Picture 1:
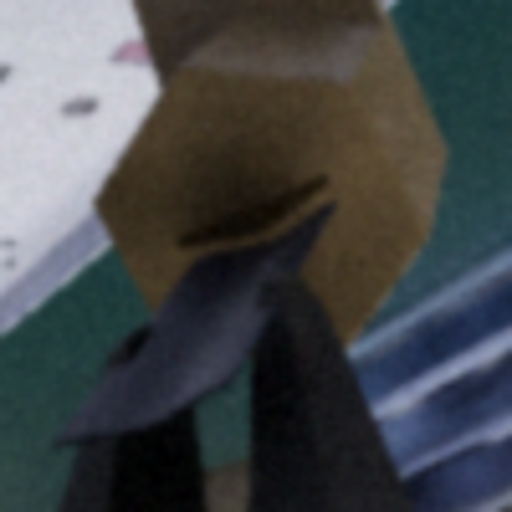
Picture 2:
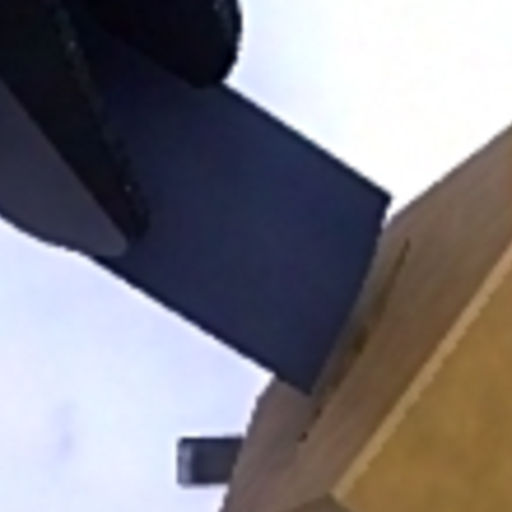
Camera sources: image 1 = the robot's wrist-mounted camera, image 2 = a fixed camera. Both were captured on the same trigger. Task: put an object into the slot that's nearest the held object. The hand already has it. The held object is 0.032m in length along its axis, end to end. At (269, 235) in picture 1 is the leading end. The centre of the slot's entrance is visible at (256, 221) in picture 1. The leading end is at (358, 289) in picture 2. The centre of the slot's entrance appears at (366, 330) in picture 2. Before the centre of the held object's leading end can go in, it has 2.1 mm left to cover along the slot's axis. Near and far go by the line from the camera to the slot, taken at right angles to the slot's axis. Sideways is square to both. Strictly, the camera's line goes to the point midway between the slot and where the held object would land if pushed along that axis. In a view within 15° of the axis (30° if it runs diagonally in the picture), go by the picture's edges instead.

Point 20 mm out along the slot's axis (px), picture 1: (201, 309)
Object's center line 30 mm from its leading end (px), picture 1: (151, 410)
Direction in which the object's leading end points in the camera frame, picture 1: [0.20, -0.26, 0.95]
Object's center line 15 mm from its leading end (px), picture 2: (152, 155)
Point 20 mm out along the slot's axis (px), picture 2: (104, 135)
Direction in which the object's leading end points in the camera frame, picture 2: [0.83, 0.54, 0.11]
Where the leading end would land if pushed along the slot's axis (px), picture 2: (385, 308)
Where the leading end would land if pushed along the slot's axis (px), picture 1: (273, 227)

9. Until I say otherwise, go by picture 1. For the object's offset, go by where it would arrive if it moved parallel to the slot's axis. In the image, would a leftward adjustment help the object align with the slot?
Yes

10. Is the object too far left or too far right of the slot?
right

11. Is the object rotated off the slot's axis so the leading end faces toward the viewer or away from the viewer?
Toward

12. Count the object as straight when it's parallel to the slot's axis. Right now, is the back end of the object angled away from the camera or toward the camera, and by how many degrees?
Away from the camera, 5 degrees
